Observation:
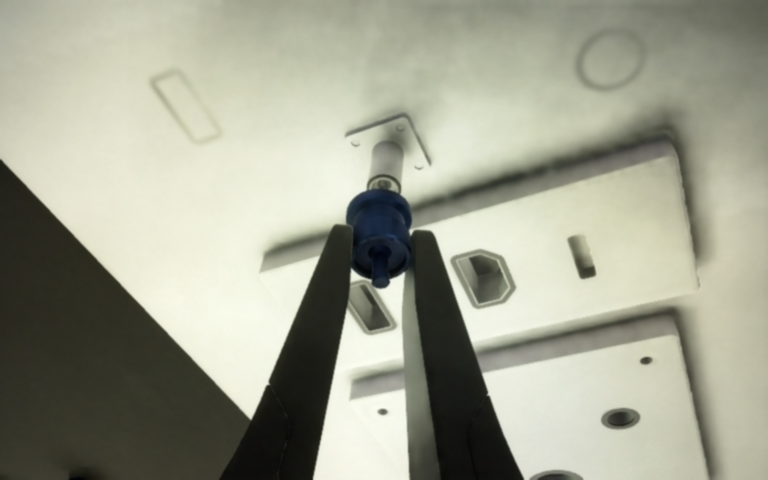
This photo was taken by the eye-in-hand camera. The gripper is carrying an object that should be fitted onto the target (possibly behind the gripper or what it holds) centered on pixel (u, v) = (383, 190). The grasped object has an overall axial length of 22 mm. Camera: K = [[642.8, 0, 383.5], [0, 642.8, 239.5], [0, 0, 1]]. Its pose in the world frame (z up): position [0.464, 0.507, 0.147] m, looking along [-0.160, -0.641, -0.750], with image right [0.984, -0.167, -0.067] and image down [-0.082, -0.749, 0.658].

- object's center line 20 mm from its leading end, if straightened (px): x=371, y=276
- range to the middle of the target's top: 15.4 cm
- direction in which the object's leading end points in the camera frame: [-0.02, -0.66, 0.75]

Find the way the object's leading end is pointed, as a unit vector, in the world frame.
[-0.09, 0.02, -1.00]

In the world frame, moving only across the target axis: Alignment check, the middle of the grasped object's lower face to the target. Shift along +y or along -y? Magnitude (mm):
-y, 3.1 mm

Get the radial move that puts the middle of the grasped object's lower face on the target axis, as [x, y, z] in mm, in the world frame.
[-0.3, -3.1, 0.0]

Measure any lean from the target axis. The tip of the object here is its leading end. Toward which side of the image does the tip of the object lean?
Left

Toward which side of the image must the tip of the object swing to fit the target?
Right
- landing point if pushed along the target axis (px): x=382, y=179
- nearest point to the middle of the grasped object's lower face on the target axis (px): x=380, y=224
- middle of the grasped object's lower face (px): x=378, y=213

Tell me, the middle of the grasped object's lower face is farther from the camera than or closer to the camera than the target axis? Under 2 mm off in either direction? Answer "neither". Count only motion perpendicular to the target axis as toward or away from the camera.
closer
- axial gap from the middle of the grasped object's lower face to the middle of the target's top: 12.7 mm
